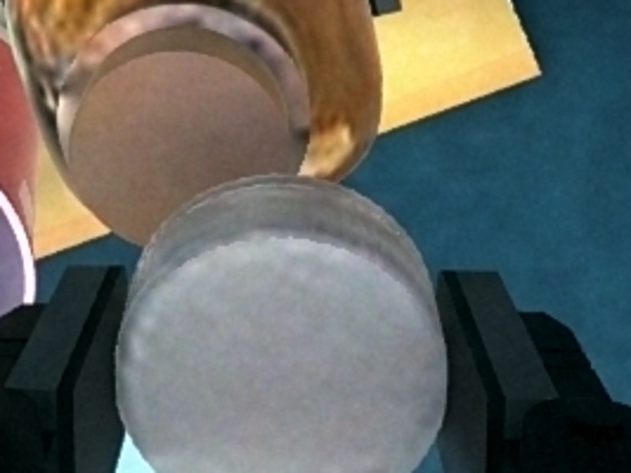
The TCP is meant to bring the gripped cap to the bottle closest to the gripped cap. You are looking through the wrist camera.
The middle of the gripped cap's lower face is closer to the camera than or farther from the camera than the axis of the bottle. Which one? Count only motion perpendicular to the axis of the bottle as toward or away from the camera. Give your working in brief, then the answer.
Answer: Leading end at (280, 313), bottle at (179, 156)
Gap along the axis ≈ 24.5 mm
Pushed straight on, it lands at (281, 216)
Its miss has a component of 50.4 px farther from the camera
Scale that way ≈ 6.16 px/mm
Offset = 50.4 / 6.16 = 8.2 mm
So: farther
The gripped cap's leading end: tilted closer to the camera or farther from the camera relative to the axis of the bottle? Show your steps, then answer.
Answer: Leading end at (280, 313)
10 mm back along its center line: (280, 356)
If it were straight, that would be at (280, 361)
The difference has a component of 5.0 px closer to the camera
At about 7.02 px/mm, that's 5.0 / 7.02 = 0.7 mm
Its rear end leans asin(0.7 / 10) = 4° that way, so its leading end points farther from the camera
So: farther
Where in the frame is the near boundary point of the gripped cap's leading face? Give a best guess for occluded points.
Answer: (295, 173)
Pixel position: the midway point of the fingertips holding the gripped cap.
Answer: (280, 363)
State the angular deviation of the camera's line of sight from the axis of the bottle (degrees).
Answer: 27°
